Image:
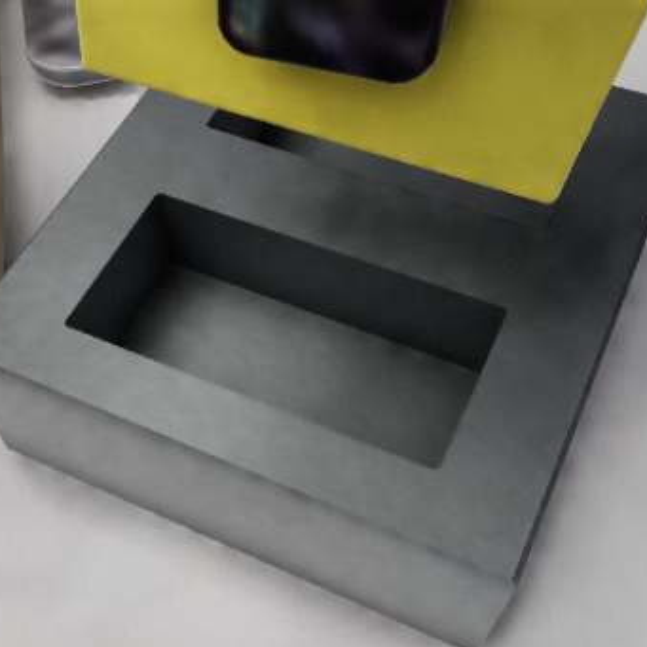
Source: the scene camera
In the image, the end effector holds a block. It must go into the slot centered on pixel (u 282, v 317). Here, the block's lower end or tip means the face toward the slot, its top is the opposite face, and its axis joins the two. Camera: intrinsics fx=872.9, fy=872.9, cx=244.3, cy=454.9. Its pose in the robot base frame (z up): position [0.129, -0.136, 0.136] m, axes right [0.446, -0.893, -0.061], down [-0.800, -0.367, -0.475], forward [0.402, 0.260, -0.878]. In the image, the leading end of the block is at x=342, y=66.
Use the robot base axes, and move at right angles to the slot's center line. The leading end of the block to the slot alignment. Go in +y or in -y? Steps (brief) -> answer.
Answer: Move right ≈ -7.8 mm, along [0.41, -0.91, 0.00]
Move away from the camera ≈ -14.9 mm, along [0.91, 0.41, 0.00]
y: -7.8 × -0.91 + -14.9 × 0.41 = 1.0 mm
Answer: +y
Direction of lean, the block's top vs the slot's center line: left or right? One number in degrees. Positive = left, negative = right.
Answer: -7
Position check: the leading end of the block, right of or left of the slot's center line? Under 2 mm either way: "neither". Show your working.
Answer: Lower end at x=342, y=66, slot at x=282, y=317
Gap along the axis ≈ 31.2 mm
Pushed straight in, it lands at x=334, y=239
Its miss has a component of 51.5 px right
Scale that way ≈ 6.59 px/mm
Offset = 51.5 / 6.59 = 7.8 mm
Answer: Right
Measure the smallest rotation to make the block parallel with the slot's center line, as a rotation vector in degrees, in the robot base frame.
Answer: [-6, -4, 0]
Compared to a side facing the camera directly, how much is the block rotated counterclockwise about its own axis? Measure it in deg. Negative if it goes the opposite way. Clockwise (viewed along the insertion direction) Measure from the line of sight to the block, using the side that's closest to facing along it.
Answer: -10
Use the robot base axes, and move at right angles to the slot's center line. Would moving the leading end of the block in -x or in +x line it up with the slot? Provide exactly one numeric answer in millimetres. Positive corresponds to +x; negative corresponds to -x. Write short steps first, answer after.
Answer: Move right ≈ -7.8 mm, along [0.41, -0.91, 0.00]
Move away from the camera ≈ -14.9 mm, along [0.91, 0.41, 0.00]
x: -7.8 × 0.41 + -14.9 × 0.91 = -16.8 mm
Answer: -16.8
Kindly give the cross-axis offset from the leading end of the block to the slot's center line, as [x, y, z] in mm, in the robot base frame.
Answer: [-16.8, 1.0, 0.0]
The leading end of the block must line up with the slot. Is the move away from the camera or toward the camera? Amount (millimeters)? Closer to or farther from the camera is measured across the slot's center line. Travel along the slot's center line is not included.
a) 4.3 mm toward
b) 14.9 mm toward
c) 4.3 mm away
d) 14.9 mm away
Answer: b
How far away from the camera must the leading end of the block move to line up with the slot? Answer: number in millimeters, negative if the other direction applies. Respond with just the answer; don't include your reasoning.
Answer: -14.9
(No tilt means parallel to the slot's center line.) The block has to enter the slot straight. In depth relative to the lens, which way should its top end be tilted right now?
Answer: Toward the lens
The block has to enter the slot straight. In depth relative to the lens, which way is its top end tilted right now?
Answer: Away from the lens
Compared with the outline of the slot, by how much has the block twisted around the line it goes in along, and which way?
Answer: Anticlockwise, 7°.
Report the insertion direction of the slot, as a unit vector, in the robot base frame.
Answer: [0.00, 0.00, -1.00]
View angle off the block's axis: 54°
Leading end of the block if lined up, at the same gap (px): x=276, y=153
